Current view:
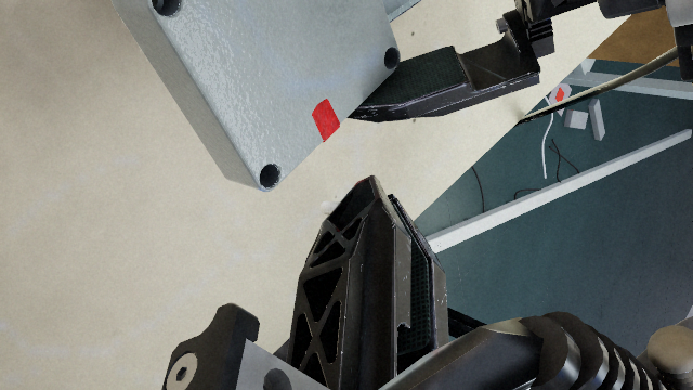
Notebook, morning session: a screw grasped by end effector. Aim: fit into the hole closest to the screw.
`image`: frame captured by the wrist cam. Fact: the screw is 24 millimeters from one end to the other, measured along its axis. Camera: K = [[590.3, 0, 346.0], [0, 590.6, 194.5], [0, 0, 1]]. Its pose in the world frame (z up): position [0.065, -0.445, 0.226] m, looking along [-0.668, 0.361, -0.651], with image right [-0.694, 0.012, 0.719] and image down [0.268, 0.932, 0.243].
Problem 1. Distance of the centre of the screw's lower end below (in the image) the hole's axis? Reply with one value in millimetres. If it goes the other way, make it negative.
3.6
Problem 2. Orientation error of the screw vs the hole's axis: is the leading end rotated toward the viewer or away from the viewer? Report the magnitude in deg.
Hard to tell from this view: probably between 7° toward and 21° away. I'd look again from closer, or from another side.
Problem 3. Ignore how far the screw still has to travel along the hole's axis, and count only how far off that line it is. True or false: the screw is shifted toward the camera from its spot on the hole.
False
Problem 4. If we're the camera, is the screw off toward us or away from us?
away from us
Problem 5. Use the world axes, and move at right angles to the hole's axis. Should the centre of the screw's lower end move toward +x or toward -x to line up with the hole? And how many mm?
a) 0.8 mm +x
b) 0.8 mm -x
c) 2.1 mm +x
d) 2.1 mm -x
c
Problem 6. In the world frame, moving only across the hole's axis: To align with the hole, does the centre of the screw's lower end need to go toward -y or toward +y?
-y
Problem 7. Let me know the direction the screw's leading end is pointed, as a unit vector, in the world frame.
[0.12, 0.17, -0.98]
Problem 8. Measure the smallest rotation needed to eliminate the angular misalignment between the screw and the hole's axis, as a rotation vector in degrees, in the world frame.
[-10, 7, 0]
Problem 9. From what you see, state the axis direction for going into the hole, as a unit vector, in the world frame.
[0.00, 0.00, -1.00]
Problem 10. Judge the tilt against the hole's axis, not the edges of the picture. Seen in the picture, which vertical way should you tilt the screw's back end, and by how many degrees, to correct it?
Down, 12°
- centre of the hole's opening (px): (269, 176)
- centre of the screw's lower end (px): (323, 207)
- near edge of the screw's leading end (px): (319, 206)
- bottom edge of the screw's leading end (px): (322, 214)
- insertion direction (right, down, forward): [-0.72, -0.24, 0.65]
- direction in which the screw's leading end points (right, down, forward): [-0.79, -0.05, 0.62]
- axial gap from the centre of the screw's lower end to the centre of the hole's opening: 22.8 mm
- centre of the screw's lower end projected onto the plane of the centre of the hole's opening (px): (275, 190)
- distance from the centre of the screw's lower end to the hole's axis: 5.8 mm
